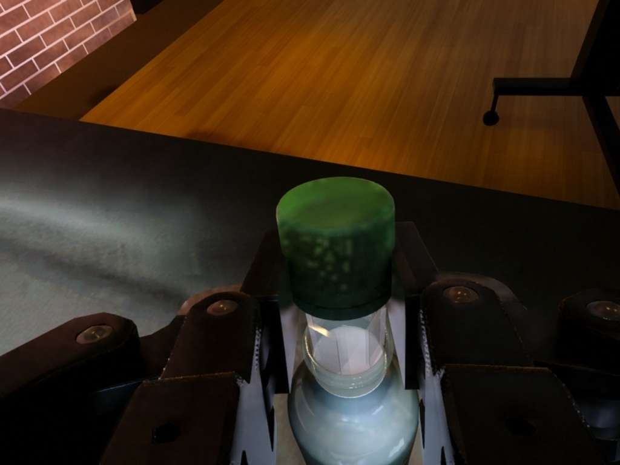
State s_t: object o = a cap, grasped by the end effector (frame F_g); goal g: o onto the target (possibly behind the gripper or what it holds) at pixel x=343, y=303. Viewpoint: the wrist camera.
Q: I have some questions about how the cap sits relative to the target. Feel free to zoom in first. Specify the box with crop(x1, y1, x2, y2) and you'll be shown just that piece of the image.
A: crop(250, 170, 450, 370)
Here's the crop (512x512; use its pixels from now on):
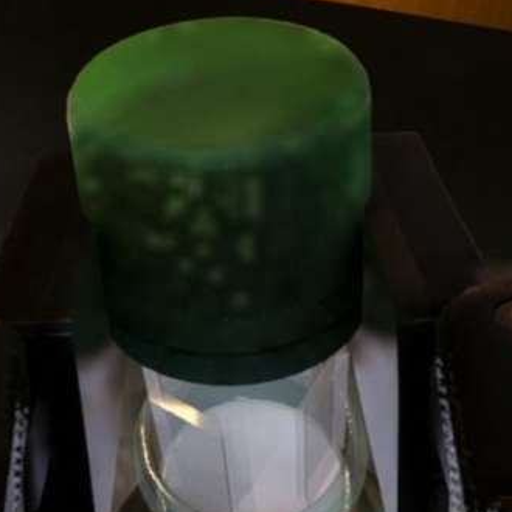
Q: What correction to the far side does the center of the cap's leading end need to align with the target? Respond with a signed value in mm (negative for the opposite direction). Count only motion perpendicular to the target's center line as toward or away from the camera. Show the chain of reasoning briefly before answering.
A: Bottom at (233, 293), target at (238, 341)
Gap along the axis ≈ 5.6 mm
Pushed straight on, it lands at (235, 326)
Its miss has a component of 15.4 px to the far side
Scale that way ≈ 8.92 px/mm
Offset = 15.4 / 8.92 = 1.7 mm
=> -1.7
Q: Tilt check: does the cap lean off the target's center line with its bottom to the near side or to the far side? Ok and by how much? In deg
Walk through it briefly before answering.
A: Bottom at (233, 293)
20 mm back along its center line: (218, 106)
If it were straight, that would be at (220, 151)
The difference has a component of 52.1 px to the far side
At about 9.05 px/mm, that's 52.1 / 9.05 = 5.8 mm
Its rear end leans asin(5.8 / 20) = 17° that way, so its bottom points to the near side
=> near side, 17 degrees
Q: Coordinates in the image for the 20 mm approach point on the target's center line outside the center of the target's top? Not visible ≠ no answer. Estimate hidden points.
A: (227, 212)
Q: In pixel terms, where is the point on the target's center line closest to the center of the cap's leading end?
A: (235, 309)
